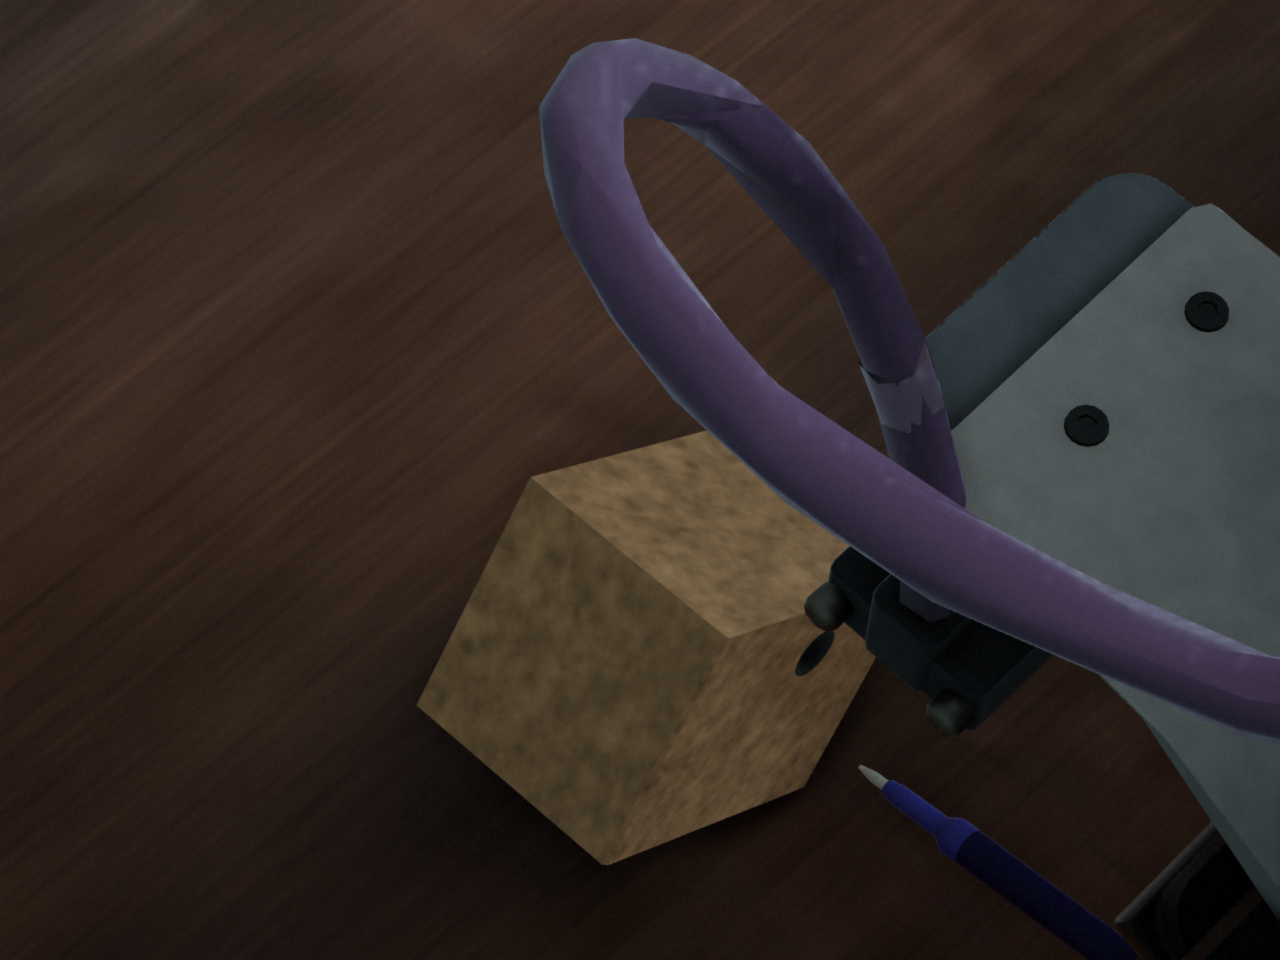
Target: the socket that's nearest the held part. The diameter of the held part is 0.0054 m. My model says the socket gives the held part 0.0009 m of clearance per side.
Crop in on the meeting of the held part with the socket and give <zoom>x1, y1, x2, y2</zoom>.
<zoom>600, 500, 1050, 950</zoom>
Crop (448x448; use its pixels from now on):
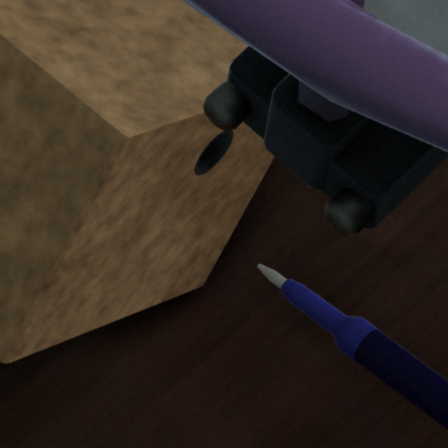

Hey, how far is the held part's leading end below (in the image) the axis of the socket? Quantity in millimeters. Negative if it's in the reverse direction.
8.2

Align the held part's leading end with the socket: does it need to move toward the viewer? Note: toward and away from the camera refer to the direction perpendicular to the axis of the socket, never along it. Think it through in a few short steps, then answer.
Leading end at (258, 265), socket at (214, 152)
Gap along the axis ≈ 17.1 mm
Pushed straight in, it lands at (167, 190)
Its miss has a component of 11.8 px toward the viewer
Scale that way ≈ 2.42 px/mm
Offset = 11.8 / 2.42 = 4.9 mm
Answer: No

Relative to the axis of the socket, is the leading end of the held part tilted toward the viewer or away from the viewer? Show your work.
Leading end at (258, 265)
30 mm back along its center line: (423, 387)
If it were straight, that would be at (423, 400)
The difference has a component of 7.1 px toward the viewer
At about 2.01 px/mm, that's 7.1 / 2.01 = 3.5 mm
Its rear end leans asin(3.5 / 30) = 7° that way, so its leading end points away from the viewer
Answer: Away

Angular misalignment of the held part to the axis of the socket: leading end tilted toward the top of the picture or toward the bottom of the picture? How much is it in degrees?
3° down

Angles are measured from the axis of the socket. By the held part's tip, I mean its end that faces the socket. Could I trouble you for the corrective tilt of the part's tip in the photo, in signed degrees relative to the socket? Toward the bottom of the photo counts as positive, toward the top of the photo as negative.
-3°

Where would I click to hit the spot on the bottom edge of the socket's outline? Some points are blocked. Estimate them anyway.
(197, 172)

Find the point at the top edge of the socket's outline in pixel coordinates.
(230, 132)

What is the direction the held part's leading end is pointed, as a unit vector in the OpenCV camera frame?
[-0.71, -0.51, 0.49]

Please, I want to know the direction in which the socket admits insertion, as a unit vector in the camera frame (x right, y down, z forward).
[-0.72, -0.58, 0.39]

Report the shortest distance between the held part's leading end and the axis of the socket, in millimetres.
9.5
